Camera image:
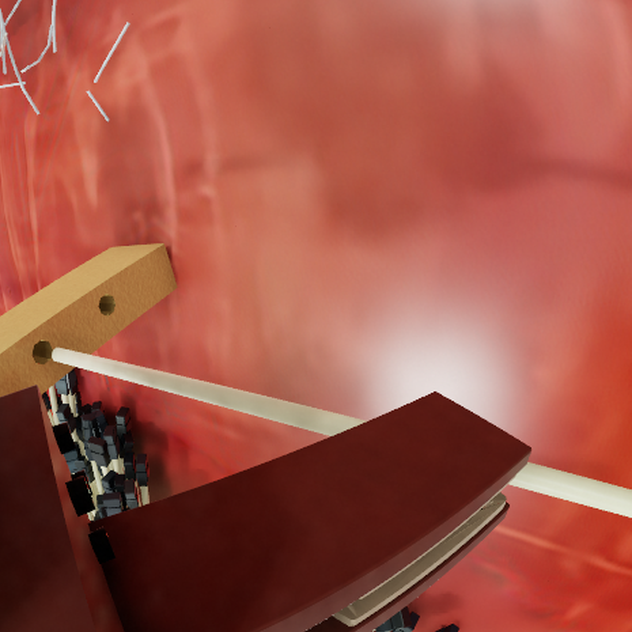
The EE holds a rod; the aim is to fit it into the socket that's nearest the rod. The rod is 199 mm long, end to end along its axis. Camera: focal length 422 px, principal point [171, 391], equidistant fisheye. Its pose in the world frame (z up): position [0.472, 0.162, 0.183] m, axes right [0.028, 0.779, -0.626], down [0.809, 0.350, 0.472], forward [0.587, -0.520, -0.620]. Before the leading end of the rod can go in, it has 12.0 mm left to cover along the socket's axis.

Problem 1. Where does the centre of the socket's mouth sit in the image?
[42, 352]
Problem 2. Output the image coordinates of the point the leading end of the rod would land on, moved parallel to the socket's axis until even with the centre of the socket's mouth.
[39, 350]
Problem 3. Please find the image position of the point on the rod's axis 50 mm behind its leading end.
[165, 381]
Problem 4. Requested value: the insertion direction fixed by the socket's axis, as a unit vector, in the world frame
[0.20, -0.98, 0.00]
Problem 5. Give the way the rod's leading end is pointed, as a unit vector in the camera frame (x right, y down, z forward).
[-0.75, -0.20, 0.63]
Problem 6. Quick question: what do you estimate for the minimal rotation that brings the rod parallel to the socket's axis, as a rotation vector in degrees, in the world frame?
[-1, 0, 1]
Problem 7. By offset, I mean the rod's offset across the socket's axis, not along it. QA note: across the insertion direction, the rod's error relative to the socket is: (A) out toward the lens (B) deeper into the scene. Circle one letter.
A
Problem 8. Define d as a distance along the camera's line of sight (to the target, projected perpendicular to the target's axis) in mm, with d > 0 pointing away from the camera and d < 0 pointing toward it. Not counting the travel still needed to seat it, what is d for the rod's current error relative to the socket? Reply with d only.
-1
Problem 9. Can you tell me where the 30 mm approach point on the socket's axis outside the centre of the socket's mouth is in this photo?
[92, 363]
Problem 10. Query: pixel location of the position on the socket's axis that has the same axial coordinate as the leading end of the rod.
[60, 356]
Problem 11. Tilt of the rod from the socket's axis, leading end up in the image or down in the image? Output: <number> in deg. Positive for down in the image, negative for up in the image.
-1
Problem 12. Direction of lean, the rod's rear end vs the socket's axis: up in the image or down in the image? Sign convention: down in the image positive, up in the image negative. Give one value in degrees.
1
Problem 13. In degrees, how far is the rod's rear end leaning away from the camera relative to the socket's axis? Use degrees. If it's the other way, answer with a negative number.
0
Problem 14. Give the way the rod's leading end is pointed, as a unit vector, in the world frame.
[0.18, -0.98, -0.01]
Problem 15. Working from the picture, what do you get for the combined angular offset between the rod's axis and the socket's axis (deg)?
1 deg
